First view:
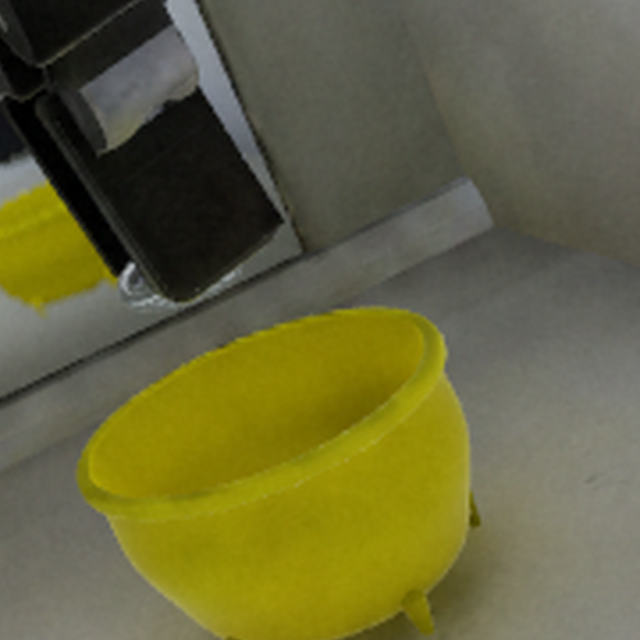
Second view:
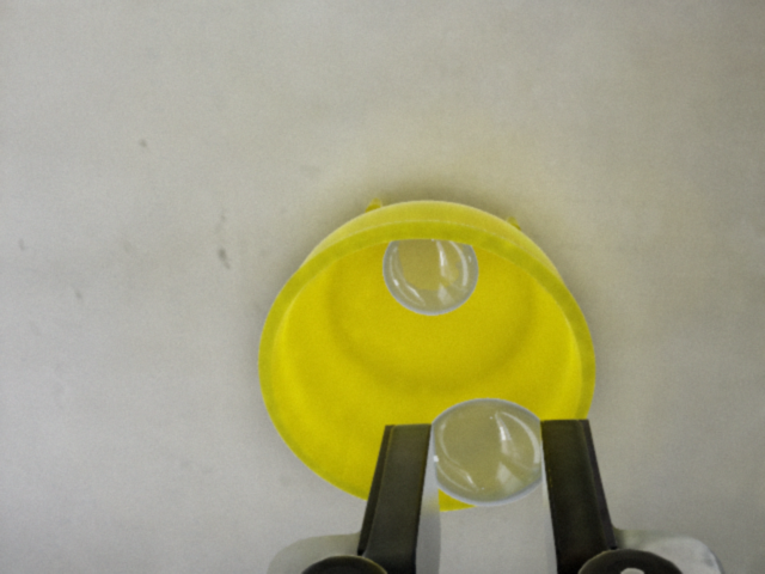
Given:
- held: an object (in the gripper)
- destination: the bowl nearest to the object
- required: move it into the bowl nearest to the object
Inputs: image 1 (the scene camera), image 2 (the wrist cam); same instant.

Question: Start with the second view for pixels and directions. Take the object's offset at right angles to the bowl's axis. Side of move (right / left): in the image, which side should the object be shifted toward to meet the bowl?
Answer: Left
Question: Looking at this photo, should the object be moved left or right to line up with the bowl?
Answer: It should be moved left.
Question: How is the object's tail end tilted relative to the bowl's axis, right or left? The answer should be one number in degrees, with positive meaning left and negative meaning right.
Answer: 0
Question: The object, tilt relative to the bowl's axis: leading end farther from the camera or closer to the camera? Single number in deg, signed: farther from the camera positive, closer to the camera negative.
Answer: -6
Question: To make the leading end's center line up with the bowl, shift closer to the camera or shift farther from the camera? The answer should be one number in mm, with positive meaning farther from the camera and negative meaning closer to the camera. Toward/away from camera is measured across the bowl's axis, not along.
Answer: 0.7
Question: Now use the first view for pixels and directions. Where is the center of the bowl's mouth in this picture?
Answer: [250, 397]
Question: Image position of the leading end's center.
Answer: [185, 294]
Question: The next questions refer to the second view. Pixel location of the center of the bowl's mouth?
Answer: [423, 382]
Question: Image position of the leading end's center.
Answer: [486, 437]
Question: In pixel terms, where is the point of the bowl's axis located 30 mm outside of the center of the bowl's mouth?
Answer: [414, 495]
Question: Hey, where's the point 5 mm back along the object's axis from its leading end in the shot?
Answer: [486, 460]
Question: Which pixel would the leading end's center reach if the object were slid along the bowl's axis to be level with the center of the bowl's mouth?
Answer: [485, 381]
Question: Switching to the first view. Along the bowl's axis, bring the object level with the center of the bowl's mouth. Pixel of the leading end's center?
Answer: [226, 383]
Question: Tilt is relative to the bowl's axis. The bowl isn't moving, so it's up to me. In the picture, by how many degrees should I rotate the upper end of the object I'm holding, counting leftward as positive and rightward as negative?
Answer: 6°
